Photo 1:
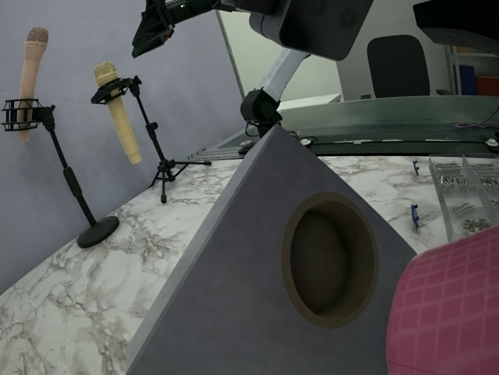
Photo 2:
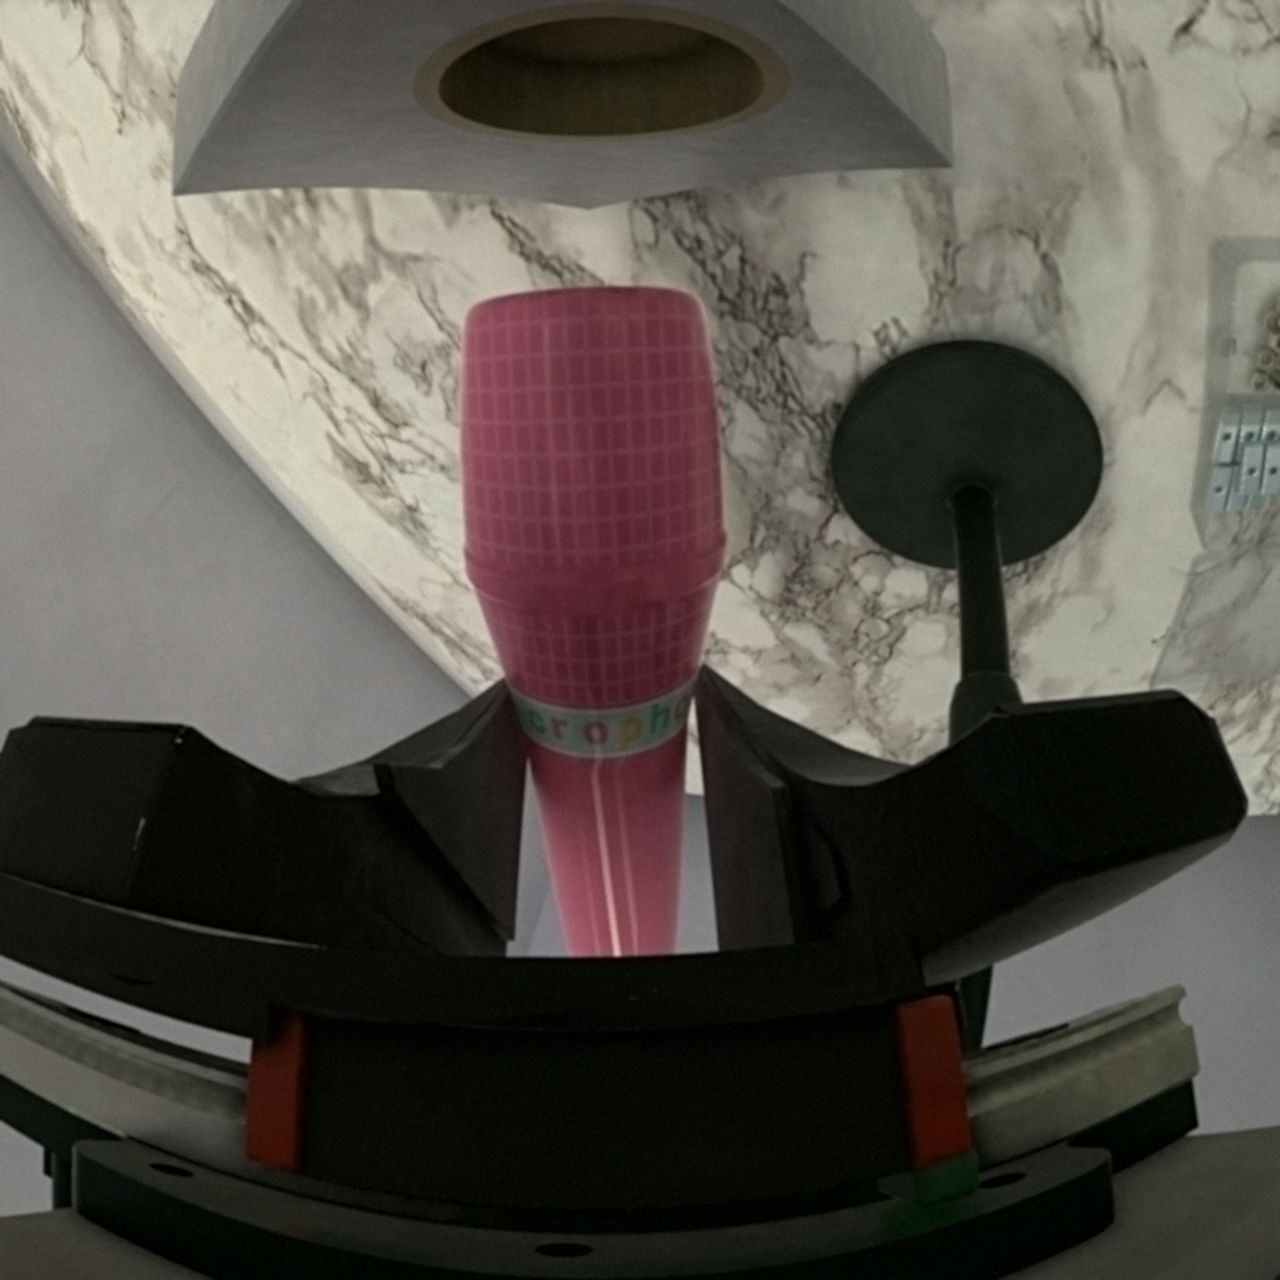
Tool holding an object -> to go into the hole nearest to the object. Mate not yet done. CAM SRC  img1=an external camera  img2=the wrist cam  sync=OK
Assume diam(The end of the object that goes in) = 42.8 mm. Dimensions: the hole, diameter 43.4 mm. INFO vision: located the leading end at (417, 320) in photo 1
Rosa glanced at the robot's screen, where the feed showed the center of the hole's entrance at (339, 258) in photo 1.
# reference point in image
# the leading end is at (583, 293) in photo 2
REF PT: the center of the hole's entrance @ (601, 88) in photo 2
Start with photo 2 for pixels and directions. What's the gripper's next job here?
Move the object 3.1 mm right and 21.6 mm toward the camera. Then push it straight in.

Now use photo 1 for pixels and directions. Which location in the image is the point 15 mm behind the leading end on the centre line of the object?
(465, 320)

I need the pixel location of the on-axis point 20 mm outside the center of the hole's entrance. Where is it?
(385, 251)

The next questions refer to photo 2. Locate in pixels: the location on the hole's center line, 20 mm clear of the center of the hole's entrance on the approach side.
(603, 218)

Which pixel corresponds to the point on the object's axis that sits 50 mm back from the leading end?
(596, 570)

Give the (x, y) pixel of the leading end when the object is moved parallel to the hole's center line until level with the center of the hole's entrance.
(580, 136)

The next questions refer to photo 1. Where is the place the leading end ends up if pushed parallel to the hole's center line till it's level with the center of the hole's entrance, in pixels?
(346, 317)
